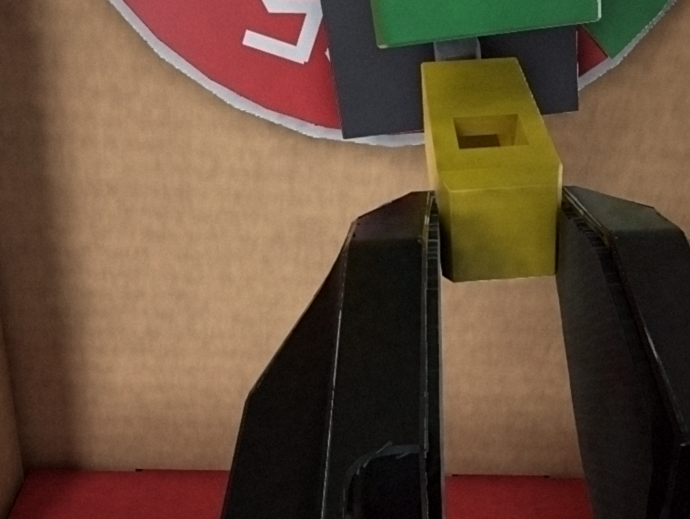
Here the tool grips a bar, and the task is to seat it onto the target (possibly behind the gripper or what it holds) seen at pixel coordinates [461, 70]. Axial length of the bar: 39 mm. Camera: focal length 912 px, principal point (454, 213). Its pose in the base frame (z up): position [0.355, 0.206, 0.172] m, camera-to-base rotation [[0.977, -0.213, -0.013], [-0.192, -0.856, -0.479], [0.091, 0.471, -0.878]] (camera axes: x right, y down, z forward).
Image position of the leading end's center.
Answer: (469, 104)
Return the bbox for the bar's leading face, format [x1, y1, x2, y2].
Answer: [420, 56, 516, 149]
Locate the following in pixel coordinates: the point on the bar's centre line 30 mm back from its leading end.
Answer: (494, 198)
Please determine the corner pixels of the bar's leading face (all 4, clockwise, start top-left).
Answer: (420, 61), (516, 56), (516, 143), (425, 149)
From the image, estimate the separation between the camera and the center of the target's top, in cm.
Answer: 13.7 cm
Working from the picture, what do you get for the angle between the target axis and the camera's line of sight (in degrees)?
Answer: 20 degrees
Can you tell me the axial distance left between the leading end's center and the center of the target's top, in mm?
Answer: 2.2 mm
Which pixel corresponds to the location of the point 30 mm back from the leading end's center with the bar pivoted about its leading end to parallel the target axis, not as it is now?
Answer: (496, 195)
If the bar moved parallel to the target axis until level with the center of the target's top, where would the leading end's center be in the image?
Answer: (468, 98)
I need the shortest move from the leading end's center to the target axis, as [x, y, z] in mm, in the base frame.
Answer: [-0.2, 4.6, 0.0]
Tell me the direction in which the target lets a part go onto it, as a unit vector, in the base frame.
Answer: [0.00, 0.00, -1.00]
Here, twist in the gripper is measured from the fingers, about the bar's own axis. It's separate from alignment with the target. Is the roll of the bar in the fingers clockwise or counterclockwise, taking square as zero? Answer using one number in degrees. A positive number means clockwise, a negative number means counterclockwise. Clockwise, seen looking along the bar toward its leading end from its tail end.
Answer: -1
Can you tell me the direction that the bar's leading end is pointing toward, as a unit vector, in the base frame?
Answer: [0.01, 0.01, -1.00]
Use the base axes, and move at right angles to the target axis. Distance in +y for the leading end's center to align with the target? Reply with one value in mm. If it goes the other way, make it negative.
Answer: 4.6
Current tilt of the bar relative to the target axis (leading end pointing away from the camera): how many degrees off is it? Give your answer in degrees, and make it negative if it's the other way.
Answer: -1
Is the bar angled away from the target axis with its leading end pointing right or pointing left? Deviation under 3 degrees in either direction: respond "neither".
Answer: neither
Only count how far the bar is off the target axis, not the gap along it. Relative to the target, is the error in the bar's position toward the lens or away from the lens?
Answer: Away from the lens
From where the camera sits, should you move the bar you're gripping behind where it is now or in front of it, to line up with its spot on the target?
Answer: In front
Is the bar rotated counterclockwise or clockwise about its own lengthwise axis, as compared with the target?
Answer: Clockwise
